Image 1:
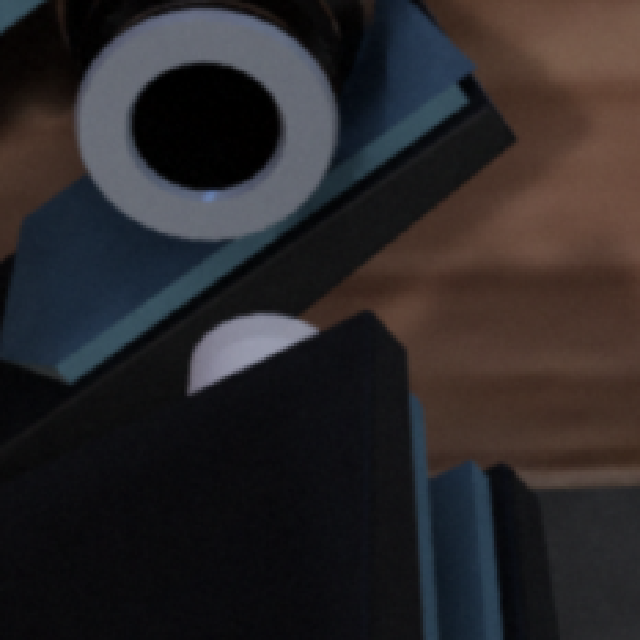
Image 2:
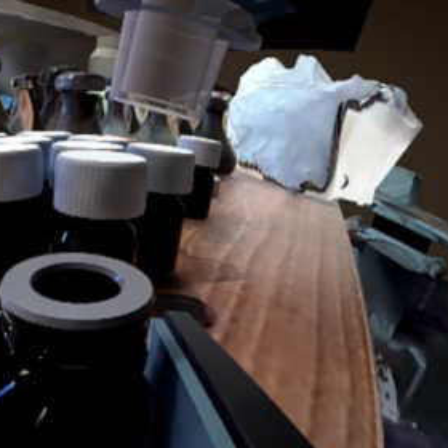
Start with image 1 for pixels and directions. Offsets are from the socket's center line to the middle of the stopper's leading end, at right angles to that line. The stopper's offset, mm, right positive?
5 mm
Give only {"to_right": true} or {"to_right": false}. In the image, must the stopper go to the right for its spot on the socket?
{"to_right": false}
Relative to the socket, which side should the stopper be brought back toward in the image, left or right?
Left
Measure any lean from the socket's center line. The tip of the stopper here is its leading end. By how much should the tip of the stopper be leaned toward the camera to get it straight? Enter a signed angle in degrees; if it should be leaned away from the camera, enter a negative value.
-9°
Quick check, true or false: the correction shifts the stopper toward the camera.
True
